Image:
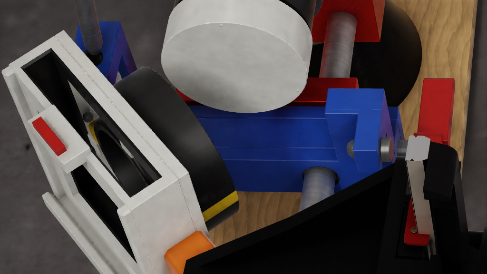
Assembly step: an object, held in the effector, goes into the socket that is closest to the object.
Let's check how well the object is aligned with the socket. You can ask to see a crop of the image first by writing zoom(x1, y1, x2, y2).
zoom(40, 10, 140, 110)
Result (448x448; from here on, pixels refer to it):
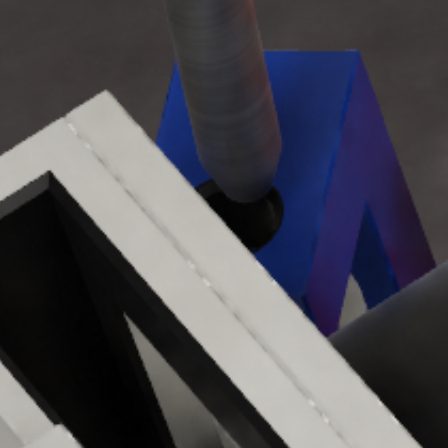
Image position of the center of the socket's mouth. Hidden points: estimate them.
(228, 218)
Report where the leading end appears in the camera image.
(248, 185)
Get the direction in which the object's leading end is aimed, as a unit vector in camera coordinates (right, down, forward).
[0.07, 0.58, 0.81]
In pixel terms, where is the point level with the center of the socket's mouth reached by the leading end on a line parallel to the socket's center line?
(250, 192)
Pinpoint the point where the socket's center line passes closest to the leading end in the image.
(225, 212)
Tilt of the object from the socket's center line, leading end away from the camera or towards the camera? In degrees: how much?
3 deg away
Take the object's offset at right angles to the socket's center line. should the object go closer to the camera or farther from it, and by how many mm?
closer to the camera, 1.9 mm
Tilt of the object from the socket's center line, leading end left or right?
Left
